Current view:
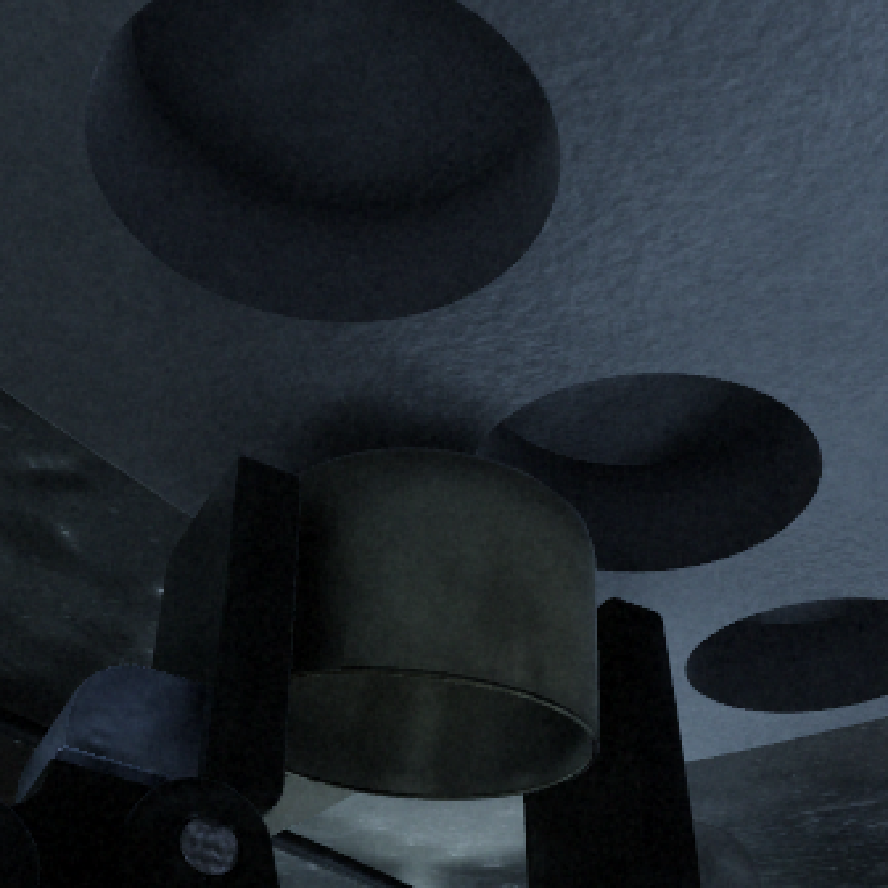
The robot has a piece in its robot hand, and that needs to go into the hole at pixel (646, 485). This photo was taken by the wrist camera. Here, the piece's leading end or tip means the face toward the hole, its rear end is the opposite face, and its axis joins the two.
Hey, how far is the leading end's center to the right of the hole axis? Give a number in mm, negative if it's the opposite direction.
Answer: -25.9
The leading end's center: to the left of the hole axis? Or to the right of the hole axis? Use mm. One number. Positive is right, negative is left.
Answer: -25.9
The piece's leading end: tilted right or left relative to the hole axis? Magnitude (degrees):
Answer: 0°
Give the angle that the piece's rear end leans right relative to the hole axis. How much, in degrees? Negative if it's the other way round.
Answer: 0
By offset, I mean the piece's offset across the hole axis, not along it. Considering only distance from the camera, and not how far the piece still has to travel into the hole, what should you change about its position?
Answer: Move it closer to the camera
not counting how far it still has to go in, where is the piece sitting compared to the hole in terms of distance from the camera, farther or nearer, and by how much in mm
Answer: farther, 2.8 mm
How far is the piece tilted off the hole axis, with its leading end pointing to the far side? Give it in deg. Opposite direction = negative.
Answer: -1
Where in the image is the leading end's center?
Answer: [426, 524]
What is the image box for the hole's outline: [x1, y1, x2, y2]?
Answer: [469, 373, 822, 571]
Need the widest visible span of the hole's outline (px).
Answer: 354 px
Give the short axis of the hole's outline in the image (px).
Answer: 197 px
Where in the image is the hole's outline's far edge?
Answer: [631, 571]
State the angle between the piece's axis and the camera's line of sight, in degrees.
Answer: 60°
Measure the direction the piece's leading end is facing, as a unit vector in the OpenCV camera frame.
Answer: [0.12, -0.79, 0.60]
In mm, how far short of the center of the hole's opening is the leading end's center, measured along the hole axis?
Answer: 4.2 mm
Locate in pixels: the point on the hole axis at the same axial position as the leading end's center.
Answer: [647, 515]
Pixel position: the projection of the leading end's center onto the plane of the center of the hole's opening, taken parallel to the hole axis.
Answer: [428, 494]
